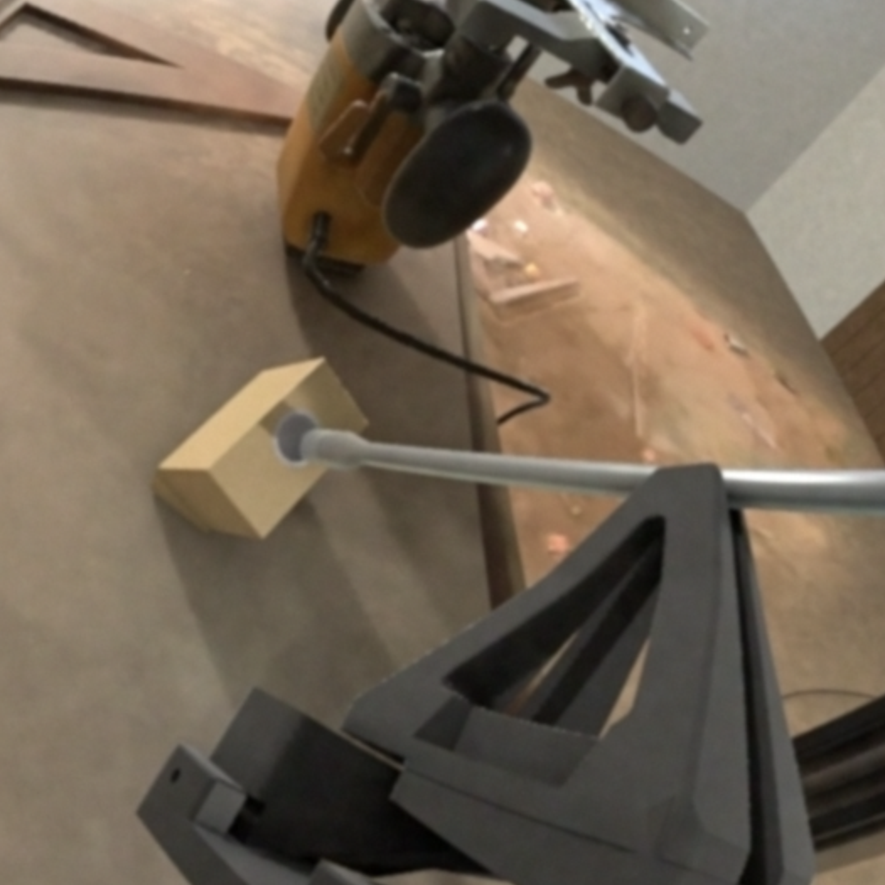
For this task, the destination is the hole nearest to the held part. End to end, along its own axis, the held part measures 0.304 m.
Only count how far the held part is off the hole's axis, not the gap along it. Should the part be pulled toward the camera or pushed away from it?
pulled
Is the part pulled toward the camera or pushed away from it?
pushed
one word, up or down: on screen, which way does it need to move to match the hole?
up
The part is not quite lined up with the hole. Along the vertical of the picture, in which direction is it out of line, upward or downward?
Downward
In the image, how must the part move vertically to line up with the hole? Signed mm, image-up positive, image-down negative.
+3.9 mm
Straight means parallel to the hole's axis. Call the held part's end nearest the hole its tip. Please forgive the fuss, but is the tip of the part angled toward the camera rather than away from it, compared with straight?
No
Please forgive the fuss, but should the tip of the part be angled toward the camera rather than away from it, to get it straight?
Yes
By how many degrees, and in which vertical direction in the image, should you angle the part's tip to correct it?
3° down
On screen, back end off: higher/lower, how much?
Lower, 3°
